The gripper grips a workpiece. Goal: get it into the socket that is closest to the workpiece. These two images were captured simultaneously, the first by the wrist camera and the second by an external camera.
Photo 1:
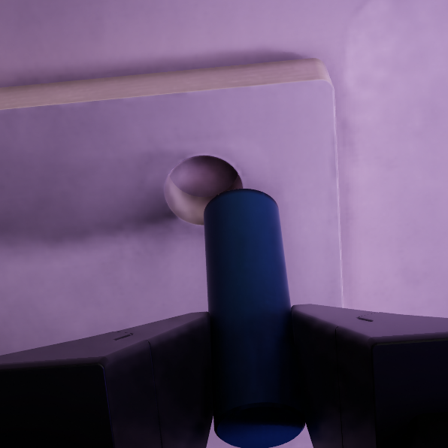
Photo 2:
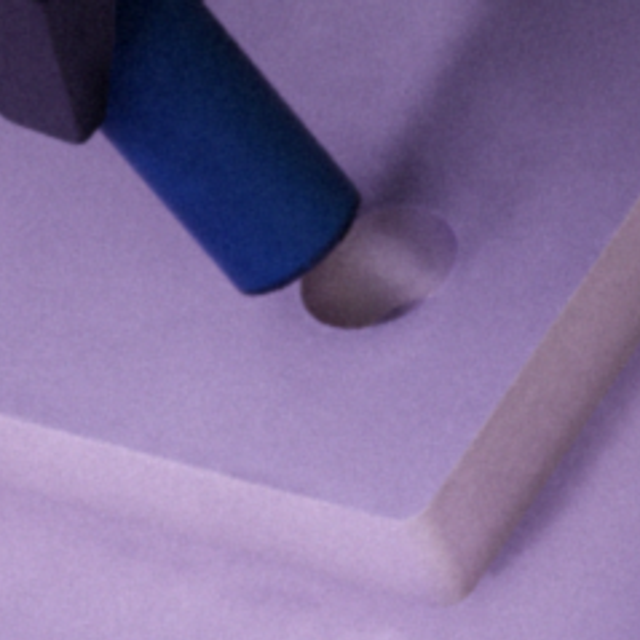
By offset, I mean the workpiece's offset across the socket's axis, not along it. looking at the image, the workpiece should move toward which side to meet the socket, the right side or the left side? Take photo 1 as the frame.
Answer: the left side

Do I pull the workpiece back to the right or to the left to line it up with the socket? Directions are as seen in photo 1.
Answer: left

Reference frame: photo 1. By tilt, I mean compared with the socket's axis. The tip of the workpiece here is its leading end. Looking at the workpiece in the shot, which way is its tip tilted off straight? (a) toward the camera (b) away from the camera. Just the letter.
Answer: a

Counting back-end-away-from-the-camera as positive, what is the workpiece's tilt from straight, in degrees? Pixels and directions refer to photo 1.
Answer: 20 degrees

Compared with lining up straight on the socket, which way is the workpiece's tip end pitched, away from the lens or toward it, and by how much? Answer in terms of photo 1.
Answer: Toward the lens, 20°
